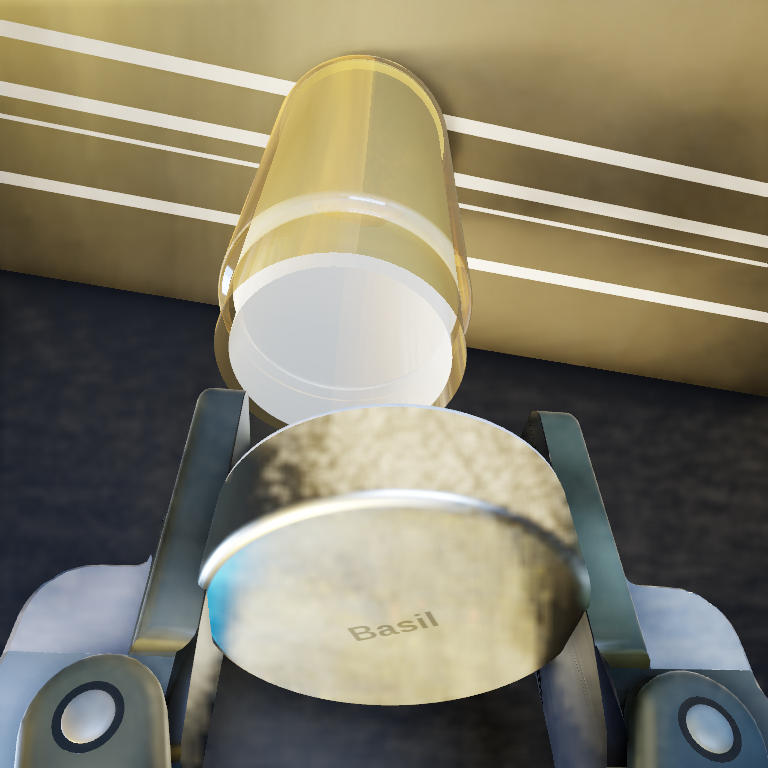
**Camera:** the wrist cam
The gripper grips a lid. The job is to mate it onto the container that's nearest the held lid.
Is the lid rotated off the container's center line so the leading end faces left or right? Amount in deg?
left, 1°

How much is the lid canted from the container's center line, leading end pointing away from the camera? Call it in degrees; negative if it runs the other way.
3

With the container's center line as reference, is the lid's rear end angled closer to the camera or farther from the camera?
closer

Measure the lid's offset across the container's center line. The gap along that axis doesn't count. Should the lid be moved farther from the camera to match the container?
No

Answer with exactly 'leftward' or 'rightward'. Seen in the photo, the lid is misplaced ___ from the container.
rightward

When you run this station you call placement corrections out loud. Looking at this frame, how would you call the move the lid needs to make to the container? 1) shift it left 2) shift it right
1
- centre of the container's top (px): (345, 317)
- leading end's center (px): (391, 529)
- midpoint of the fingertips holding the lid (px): (384, 432)
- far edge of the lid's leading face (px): (382, 618)
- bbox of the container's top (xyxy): [219, 202, 469, 405]
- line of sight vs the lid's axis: 53°
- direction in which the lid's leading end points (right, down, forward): [0.00, -0.64, 0.76]
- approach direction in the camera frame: [0.01, -0.68, 0.73]
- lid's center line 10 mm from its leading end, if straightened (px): (391, 601)
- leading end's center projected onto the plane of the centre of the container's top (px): (392, 339)
